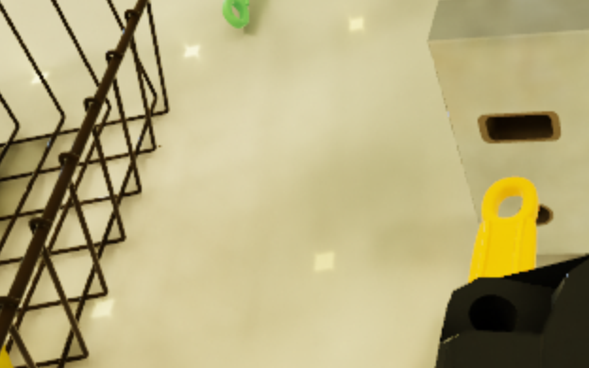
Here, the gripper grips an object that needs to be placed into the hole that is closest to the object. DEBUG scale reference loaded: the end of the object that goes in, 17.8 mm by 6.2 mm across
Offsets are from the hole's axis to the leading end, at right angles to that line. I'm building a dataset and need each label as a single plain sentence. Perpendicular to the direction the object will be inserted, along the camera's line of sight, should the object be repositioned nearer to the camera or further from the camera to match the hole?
It should be repositioned nearer to the camera.
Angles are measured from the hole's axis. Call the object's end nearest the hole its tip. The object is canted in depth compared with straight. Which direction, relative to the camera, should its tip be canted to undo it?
Toward the camera
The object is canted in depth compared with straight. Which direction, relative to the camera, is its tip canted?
Away from the camera
